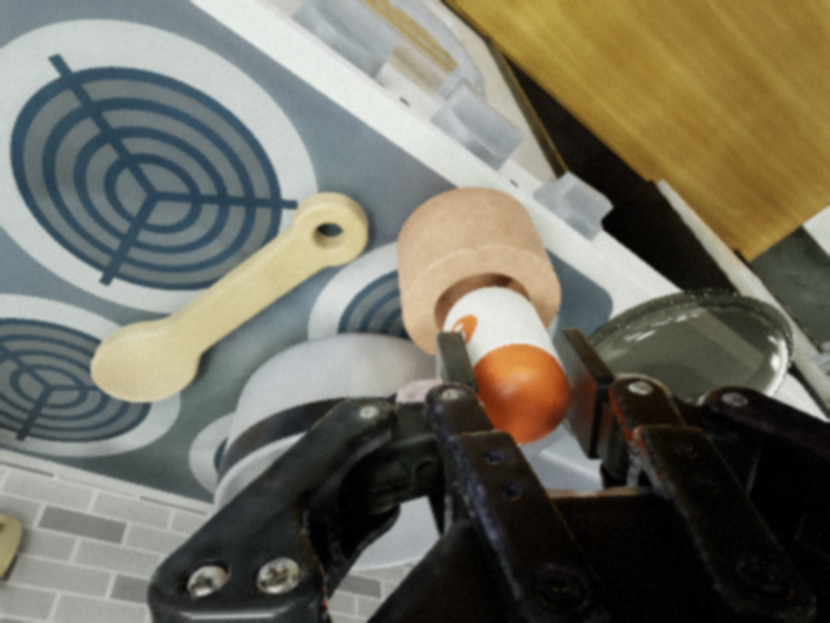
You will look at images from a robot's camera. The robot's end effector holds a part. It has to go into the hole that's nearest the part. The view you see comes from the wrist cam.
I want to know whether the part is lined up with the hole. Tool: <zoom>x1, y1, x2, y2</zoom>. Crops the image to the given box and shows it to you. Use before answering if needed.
<zoom>310, 210, 630, 530</zoom>
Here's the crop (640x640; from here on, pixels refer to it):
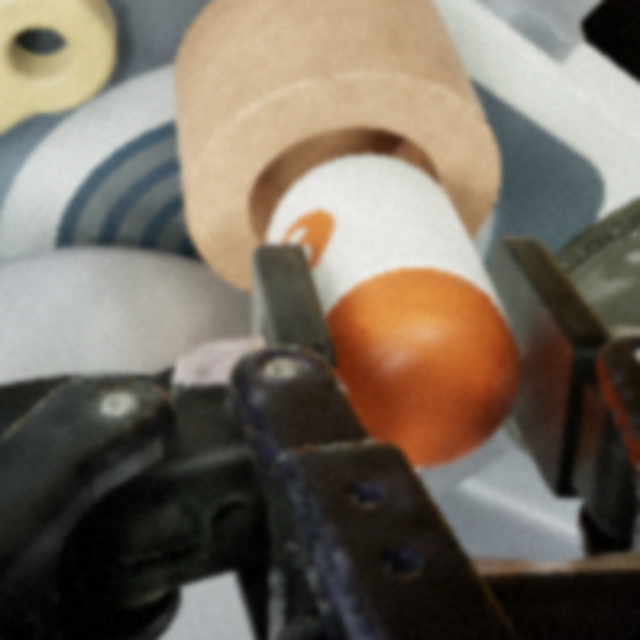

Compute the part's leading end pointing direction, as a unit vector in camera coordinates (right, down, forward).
[-0.03, -0.33, 0.94]

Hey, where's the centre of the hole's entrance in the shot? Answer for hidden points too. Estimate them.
(343, 202)

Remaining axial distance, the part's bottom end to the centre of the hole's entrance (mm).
8 mm

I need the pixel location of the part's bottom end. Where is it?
(360, 242)

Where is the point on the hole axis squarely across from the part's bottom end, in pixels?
(351, 232)

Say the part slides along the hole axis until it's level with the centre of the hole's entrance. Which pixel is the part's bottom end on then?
(353, 213)

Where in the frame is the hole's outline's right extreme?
(438, 178)

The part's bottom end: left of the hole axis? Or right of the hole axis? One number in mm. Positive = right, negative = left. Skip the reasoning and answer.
1

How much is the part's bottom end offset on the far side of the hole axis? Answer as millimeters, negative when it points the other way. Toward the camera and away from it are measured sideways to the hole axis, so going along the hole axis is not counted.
3

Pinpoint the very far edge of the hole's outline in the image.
(360, 265)

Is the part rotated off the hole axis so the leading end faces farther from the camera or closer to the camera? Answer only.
Farther

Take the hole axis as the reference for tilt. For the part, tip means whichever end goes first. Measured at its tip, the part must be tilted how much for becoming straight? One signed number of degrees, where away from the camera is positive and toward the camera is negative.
-24°

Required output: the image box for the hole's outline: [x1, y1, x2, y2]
[247, 127, 439, 269]

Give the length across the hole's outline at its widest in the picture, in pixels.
194 px

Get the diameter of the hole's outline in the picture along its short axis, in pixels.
138 px
